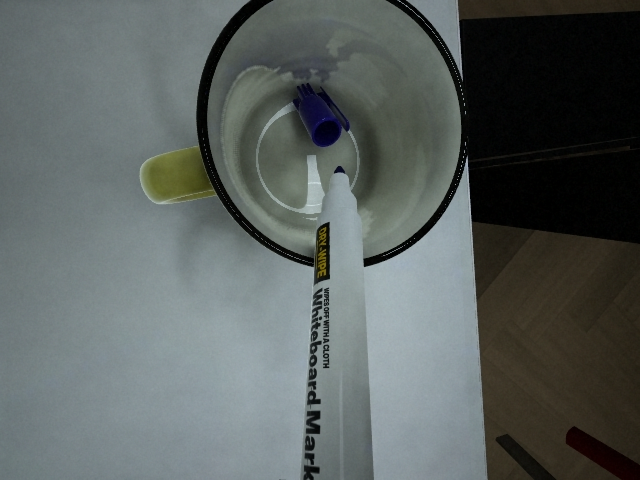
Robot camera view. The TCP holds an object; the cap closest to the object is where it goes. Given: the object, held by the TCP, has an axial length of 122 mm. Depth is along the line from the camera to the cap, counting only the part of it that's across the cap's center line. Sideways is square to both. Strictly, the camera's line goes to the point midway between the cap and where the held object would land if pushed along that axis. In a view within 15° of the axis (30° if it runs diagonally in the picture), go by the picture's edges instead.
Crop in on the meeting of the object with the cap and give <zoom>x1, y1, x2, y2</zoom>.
<zoom>250, 60, 420, 230</zoom>
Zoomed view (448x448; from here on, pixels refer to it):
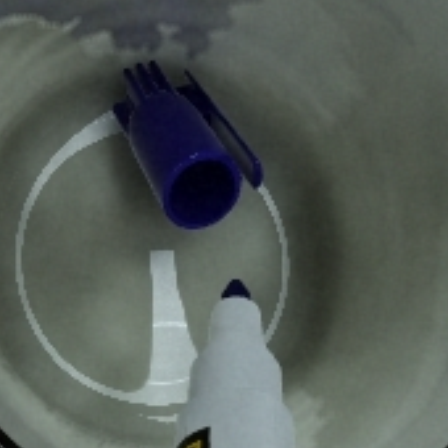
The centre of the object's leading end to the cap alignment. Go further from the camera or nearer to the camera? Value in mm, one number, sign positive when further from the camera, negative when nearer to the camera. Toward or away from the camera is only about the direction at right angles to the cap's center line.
9.8
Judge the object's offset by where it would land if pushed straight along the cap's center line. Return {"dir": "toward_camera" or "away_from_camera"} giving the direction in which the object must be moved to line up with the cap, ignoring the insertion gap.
{"dir": "away_from_camera"}
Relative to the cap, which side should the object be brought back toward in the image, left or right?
Right
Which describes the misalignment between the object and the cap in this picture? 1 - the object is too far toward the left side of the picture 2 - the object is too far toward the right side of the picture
1
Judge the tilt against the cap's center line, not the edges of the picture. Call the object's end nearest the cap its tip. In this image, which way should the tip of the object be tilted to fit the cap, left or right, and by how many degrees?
Left, 19 degrees
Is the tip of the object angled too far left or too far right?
Too far right
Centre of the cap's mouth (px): (202, 192)
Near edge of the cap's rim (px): (187, 166)
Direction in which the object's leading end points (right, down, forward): [0.05, -0.81, 0.59]
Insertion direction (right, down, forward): [-0.32, -0.76, 0.57]
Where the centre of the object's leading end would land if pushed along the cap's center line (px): (165, 163)
